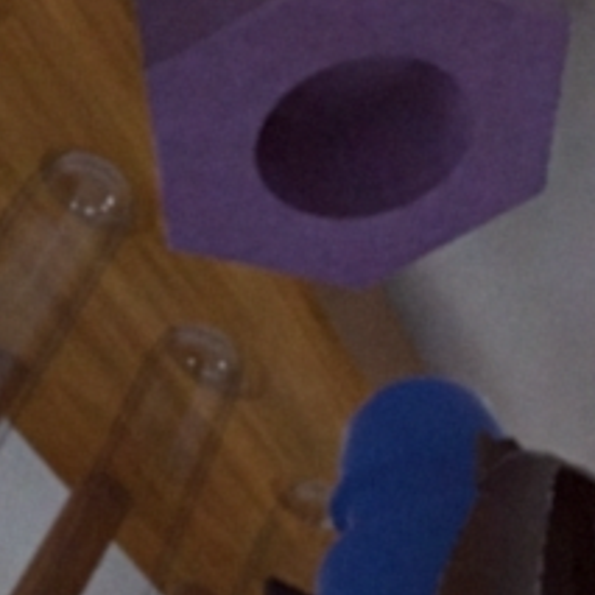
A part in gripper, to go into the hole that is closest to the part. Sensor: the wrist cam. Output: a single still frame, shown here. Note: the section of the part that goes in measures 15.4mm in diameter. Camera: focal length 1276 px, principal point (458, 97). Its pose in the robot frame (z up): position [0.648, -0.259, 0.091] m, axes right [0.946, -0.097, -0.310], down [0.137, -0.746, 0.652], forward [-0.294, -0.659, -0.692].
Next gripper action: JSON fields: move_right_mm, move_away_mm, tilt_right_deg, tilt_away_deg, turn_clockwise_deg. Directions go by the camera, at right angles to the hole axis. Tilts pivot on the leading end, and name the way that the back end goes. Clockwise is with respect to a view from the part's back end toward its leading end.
{"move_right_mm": 2.1, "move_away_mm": 0.0, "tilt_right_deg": 5, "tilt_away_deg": -2, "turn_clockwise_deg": 0}
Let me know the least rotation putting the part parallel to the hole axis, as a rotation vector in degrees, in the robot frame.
[-2, 5, 1]
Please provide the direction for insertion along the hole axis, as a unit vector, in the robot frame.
[-0.54, 0.05, -0.84]
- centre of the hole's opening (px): (366, 141)
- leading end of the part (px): (414, 404)
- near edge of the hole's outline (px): (343, 61)
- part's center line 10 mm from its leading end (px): (441, 547)
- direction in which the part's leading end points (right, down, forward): [-0.19, -0.70, 0.69]
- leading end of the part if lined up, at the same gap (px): (444, 394)
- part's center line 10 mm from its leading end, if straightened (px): (453, 542)
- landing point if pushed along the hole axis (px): (341, 149)
